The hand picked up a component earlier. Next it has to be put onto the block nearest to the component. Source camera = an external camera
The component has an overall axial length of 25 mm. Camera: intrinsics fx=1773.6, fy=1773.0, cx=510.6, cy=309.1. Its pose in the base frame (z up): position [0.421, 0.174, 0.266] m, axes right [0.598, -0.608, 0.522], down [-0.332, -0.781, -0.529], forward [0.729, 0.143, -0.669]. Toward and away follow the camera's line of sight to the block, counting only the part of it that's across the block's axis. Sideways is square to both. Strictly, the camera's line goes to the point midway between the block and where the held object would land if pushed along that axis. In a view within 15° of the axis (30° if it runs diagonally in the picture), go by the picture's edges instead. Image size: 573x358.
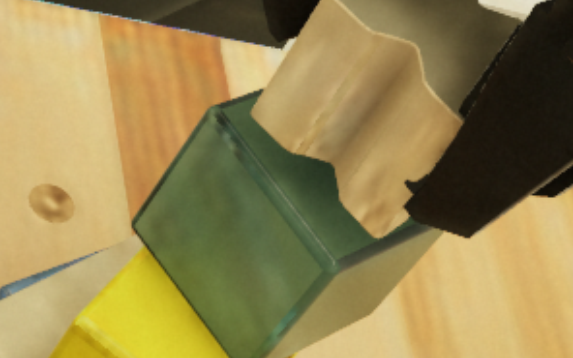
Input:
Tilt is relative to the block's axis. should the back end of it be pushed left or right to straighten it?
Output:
right
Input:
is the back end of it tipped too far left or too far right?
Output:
left
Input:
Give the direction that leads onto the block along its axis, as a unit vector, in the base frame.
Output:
[0.00, 0.00, -1.00]
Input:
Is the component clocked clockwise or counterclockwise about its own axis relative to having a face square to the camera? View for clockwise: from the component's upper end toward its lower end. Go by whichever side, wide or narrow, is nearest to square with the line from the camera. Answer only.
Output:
clockwise
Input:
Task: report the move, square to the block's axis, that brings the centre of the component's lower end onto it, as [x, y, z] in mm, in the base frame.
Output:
[2.9, 2.4, 0.0]
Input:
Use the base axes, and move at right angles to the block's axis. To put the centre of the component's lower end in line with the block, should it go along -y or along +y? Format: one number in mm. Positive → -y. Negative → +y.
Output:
-2.4
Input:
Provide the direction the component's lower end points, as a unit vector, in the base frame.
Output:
[0.02, -0.03, -1.00]
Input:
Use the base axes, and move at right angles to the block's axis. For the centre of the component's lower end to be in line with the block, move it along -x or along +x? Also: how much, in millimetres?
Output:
2.9 mm +x
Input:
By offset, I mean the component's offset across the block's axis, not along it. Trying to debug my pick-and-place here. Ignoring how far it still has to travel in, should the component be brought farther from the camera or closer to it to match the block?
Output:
Farther
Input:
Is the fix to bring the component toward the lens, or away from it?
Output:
Away from the lens, 3.6 mm.
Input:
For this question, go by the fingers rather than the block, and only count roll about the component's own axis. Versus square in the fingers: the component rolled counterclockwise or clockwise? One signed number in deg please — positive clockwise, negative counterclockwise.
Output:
-9
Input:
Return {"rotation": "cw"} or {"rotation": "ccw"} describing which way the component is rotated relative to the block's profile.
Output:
{"rotation": "ccw"}
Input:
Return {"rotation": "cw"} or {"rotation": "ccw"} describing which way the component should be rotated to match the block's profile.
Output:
{"rotation": "cw"}
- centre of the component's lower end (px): (364, 143)
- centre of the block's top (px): (341, 158)
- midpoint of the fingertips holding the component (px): (392, 102)
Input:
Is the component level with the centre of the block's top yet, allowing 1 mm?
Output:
no
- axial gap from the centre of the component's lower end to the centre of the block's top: 8.1 mm
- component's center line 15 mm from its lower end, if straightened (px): (418, 75)
